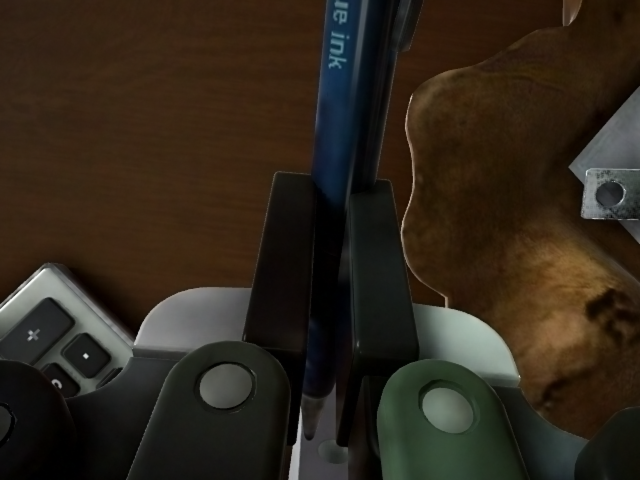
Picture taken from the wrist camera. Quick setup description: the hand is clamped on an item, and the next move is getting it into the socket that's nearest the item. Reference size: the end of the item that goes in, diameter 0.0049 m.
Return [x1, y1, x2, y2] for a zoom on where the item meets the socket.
[200, 280, 380, 460]
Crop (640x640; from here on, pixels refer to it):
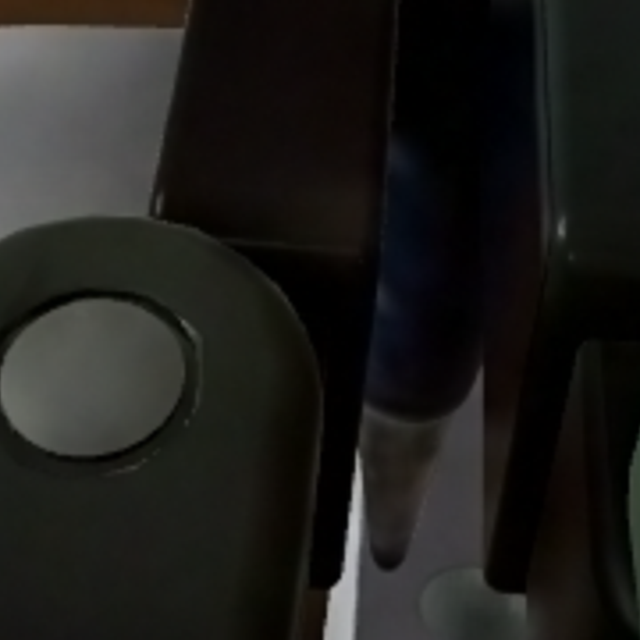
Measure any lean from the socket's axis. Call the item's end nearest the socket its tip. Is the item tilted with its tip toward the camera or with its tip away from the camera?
It's tilted 12° with its tip away from the camera.
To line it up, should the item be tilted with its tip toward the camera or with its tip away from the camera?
Tilt it 12° with its tip toward the camera.
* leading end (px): (387, 563)
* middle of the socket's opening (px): (479, 609)
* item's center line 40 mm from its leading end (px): (449, 73)
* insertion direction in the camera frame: [-0.11, 0.95, 0.30]
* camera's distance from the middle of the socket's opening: 12.2 cm
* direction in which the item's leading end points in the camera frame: [-0.10, 0.86, 0.50]
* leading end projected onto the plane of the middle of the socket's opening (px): (383, 595)
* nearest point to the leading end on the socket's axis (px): (484, 577)
